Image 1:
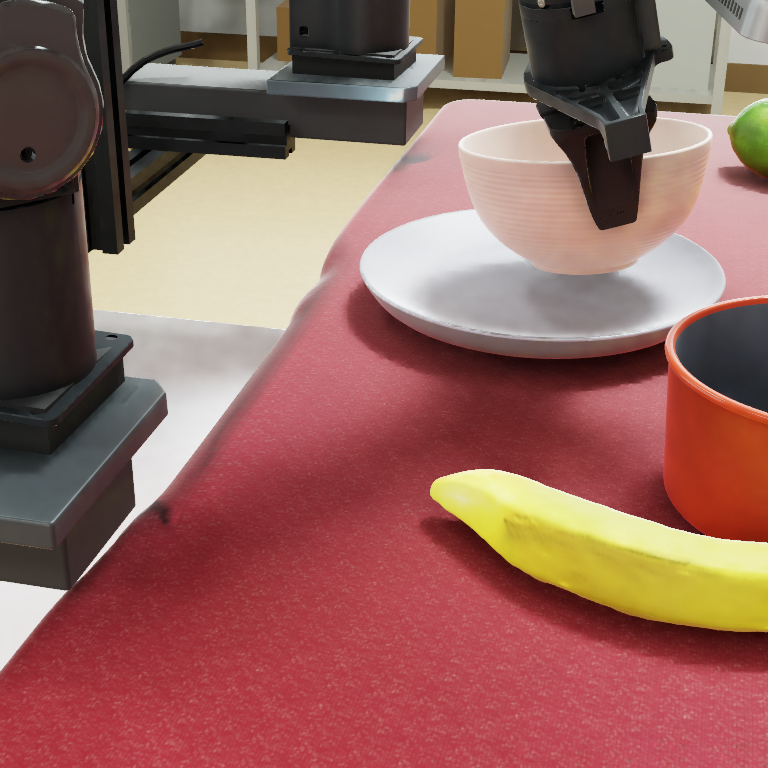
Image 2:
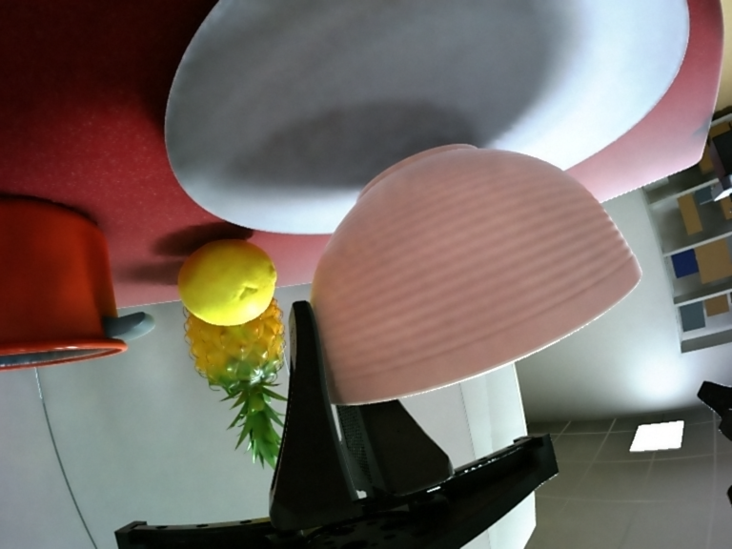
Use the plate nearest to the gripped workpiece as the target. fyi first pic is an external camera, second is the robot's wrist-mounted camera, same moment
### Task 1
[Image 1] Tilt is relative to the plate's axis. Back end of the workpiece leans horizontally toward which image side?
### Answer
Left
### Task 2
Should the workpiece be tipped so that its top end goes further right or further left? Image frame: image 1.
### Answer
right
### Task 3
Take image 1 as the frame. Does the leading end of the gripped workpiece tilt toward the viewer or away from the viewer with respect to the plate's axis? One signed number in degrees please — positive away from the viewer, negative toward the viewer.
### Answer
-6
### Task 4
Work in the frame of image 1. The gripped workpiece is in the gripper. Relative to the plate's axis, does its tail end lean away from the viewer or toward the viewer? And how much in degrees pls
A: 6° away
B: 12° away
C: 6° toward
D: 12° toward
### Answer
A
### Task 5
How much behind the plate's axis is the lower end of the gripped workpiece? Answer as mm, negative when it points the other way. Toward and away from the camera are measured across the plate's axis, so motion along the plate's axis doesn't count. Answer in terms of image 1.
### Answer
-0.2
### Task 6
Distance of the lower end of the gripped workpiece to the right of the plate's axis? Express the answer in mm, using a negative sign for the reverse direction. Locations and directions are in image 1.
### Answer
26.5
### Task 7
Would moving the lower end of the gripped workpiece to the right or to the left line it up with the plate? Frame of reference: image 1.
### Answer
left
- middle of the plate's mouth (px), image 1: x=540, y=264
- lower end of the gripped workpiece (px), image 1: x=584, y=261
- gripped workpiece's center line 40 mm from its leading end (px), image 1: x=582, y=195
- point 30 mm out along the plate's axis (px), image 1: x=543, y=217
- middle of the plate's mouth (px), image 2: x=455, y=146
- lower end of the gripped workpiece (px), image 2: x=419, y=181
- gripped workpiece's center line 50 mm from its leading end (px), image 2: x=464, y=280
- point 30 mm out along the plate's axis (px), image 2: x=478, y=212
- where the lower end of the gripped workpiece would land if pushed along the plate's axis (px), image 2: x=416, y=174
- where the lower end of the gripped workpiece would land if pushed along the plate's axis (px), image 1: x=584, y=267
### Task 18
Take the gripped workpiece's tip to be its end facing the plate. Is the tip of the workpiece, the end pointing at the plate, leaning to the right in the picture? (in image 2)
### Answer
No
